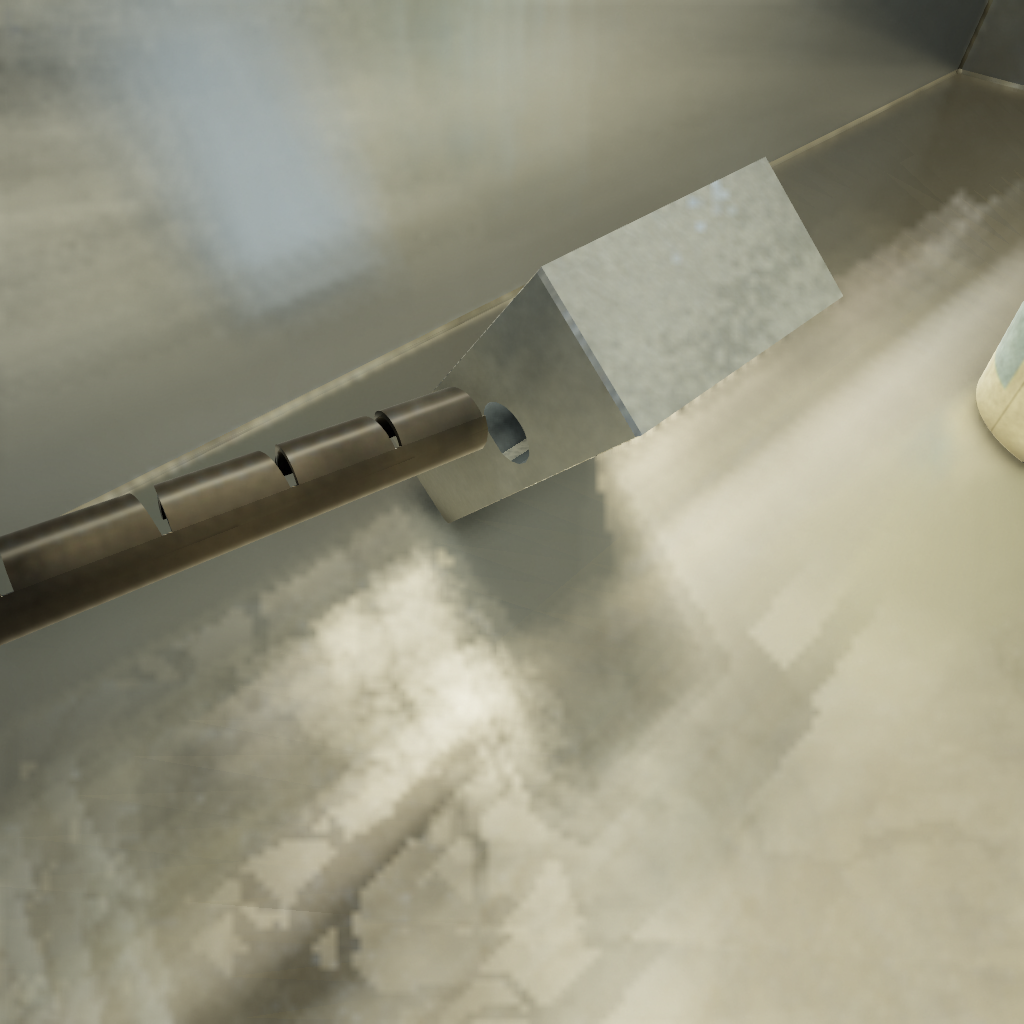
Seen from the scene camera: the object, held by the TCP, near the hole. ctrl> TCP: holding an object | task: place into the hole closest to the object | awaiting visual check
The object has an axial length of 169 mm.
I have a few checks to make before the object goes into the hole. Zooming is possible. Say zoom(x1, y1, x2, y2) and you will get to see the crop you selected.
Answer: zoom(280, 230, 610, 560)
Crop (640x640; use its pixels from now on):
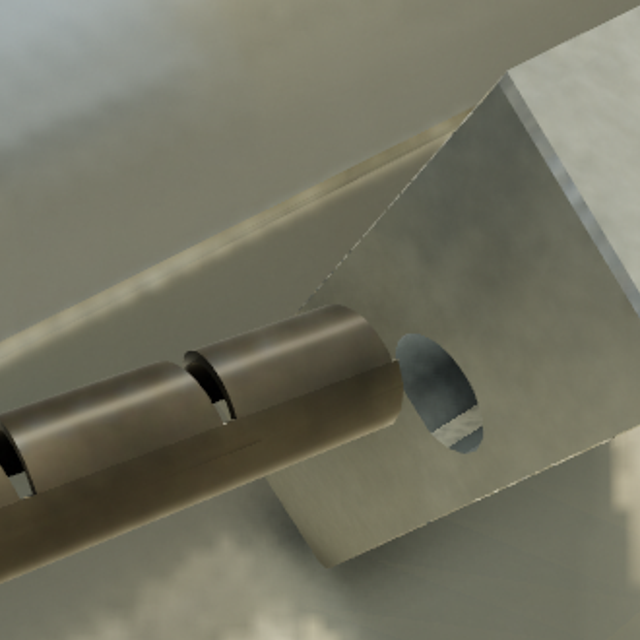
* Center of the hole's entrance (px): (438, 394)
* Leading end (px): (363, 364)
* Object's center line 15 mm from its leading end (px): (204, 423)
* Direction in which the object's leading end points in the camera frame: [0.75, -0.37, 0.54]
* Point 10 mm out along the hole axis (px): (348, 449)
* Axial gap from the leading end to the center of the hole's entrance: 7.3 mm
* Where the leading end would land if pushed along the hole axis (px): (432, 324)
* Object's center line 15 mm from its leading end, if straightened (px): (209, 454)
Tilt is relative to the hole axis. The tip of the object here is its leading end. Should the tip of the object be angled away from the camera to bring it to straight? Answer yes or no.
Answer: no
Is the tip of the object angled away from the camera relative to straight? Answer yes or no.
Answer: yes
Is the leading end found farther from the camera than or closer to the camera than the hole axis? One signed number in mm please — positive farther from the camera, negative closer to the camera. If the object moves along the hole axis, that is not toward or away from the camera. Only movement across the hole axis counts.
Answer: -5.4
